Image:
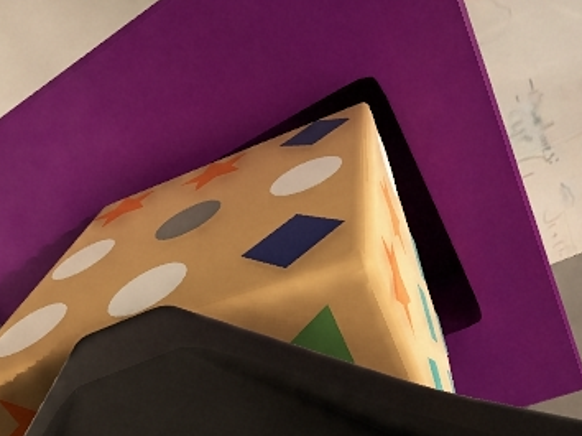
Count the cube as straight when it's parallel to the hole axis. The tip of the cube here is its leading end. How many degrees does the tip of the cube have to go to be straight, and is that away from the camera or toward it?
2°, toward the camera
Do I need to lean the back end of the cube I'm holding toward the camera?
No.
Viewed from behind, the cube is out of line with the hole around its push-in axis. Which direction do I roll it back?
Counterclockwise
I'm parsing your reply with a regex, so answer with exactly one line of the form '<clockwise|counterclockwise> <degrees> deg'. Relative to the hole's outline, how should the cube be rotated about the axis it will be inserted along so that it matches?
counterclockwise 7 deg
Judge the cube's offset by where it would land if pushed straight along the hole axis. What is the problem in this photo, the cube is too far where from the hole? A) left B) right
A
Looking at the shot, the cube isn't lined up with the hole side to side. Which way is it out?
Left
